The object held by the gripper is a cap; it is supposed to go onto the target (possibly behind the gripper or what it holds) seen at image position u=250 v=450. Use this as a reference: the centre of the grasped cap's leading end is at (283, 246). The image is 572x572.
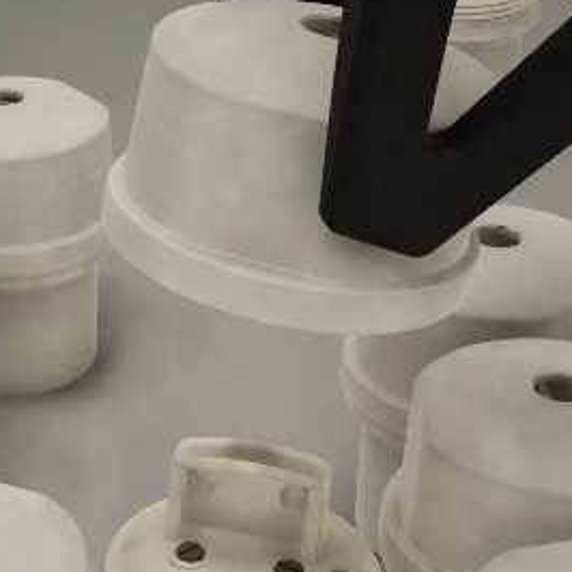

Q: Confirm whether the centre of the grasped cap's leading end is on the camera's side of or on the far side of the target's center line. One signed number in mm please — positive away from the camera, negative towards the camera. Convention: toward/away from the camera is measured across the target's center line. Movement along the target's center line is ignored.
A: -8.9

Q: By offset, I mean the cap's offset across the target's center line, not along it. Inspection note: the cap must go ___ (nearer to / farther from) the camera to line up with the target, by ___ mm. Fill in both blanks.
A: Farther from, 8.9 mm

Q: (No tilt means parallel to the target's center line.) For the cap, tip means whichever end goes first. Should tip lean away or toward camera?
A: away

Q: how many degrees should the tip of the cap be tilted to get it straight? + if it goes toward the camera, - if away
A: -3°

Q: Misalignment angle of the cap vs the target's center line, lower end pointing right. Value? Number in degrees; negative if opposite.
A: -9

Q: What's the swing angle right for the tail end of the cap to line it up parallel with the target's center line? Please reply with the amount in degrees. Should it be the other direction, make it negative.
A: -9

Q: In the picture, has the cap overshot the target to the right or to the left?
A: It has overshot to the right.

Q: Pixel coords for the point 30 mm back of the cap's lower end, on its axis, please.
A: (333, 36)

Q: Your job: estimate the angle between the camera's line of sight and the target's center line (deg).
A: 57 degrees

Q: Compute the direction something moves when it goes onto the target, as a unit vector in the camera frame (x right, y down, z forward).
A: [0.04, 0.85, 0.52]

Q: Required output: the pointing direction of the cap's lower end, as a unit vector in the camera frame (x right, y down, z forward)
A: [-0.12, 0.85, 0.50]

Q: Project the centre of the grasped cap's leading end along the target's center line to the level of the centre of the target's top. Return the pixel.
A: (267, 484)

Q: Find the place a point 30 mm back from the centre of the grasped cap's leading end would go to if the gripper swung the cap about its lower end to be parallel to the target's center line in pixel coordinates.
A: (296, 36)
